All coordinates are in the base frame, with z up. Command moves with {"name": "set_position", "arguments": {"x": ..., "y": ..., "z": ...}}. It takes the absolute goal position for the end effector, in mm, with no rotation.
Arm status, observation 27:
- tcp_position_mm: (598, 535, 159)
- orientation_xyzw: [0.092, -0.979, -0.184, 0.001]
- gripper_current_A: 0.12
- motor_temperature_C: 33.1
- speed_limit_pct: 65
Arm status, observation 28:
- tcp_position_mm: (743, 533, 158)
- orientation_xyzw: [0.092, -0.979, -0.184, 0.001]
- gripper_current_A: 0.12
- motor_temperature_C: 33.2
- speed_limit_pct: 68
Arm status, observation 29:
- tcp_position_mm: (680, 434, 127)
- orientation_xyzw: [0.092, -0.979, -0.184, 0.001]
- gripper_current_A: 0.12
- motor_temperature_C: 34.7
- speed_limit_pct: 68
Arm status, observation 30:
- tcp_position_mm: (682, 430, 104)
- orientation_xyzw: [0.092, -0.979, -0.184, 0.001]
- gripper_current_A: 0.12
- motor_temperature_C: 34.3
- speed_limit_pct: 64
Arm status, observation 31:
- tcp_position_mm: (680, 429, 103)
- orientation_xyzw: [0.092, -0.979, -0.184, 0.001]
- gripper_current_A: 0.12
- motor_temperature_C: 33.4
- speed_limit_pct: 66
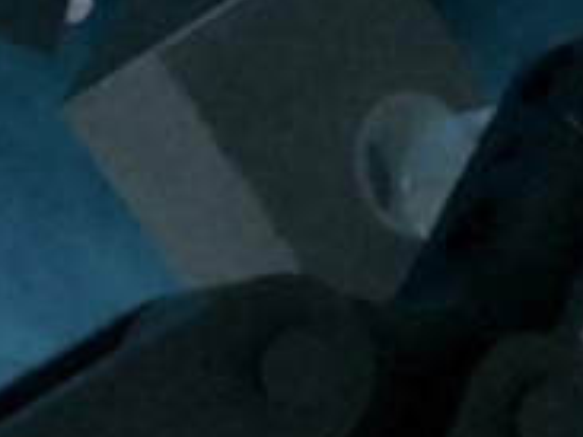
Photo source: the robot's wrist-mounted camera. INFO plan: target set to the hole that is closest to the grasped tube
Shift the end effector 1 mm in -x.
{"name": "set_position", "arguments": {"x": 679, "y": 429, "z": 103}}

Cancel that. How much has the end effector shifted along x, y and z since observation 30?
(-2, -1, -1)
